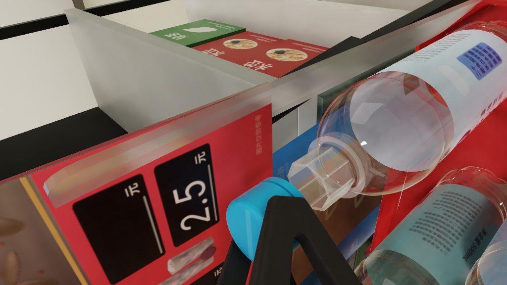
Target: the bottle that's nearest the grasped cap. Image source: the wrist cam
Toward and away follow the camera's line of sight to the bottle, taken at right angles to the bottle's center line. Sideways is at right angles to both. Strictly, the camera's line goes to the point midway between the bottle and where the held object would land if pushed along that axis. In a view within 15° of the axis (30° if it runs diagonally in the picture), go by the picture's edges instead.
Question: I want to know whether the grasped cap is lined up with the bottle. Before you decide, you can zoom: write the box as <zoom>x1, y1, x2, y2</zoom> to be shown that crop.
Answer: <zoom>210, 140, 350, 280</zoom>
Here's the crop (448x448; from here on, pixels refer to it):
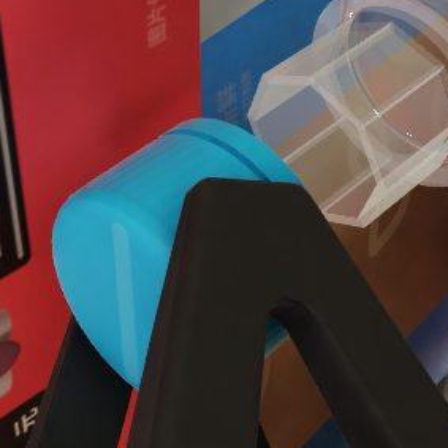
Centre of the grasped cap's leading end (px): (238,222)
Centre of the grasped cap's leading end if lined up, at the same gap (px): (237,204)

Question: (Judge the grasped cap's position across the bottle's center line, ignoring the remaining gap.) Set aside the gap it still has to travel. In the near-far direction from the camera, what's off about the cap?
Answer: It's too far from the camera.

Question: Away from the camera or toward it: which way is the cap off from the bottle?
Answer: away
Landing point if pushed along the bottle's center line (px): (312,167)
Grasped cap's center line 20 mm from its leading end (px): (129,304)

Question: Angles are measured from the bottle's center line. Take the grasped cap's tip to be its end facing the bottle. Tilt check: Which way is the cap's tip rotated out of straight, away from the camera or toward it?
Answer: The tip is rotated 6° away from the camera.

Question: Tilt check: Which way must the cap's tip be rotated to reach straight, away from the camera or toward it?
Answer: The tip must be rotated 6° toward the camera.
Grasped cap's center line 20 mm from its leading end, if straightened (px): (122,307)
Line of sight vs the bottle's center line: 54 deg
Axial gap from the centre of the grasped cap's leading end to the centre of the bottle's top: 0.015 m
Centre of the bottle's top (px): (312,150)
